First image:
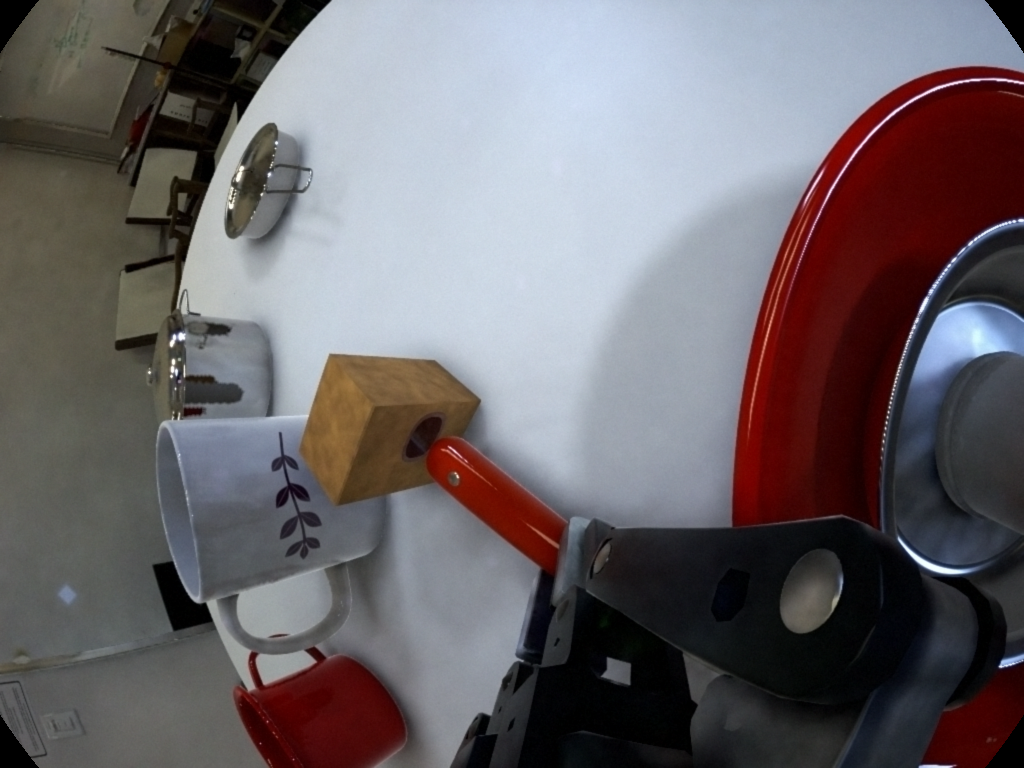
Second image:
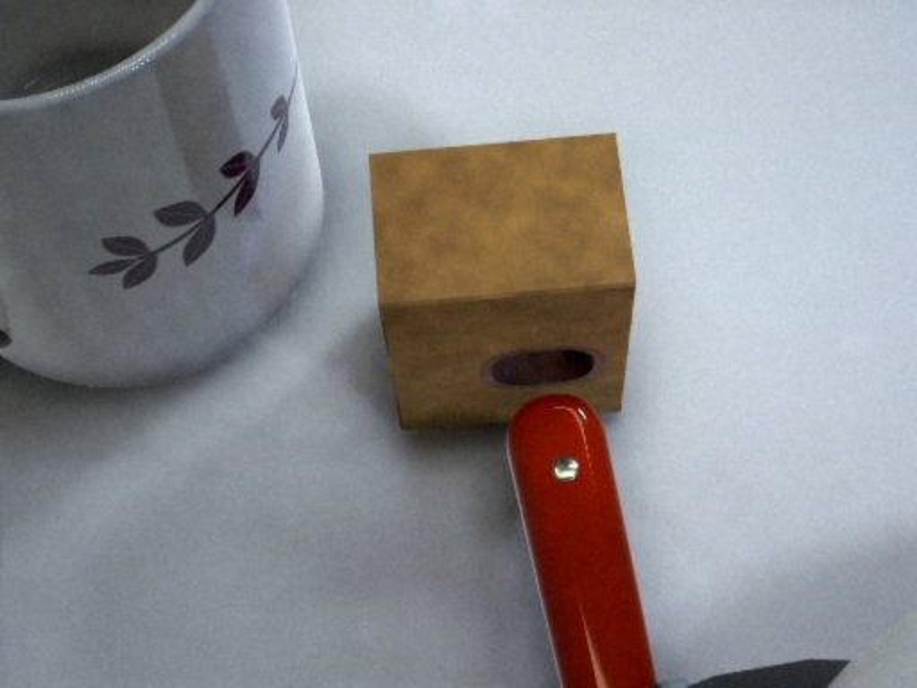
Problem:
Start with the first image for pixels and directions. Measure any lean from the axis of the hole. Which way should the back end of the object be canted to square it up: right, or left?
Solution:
It should be canted left.
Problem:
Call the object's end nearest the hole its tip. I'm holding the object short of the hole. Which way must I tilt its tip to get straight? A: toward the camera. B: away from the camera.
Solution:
A
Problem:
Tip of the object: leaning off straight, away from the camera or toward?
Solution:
Away
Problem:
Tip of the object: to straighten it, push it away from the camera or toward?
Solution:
Toward
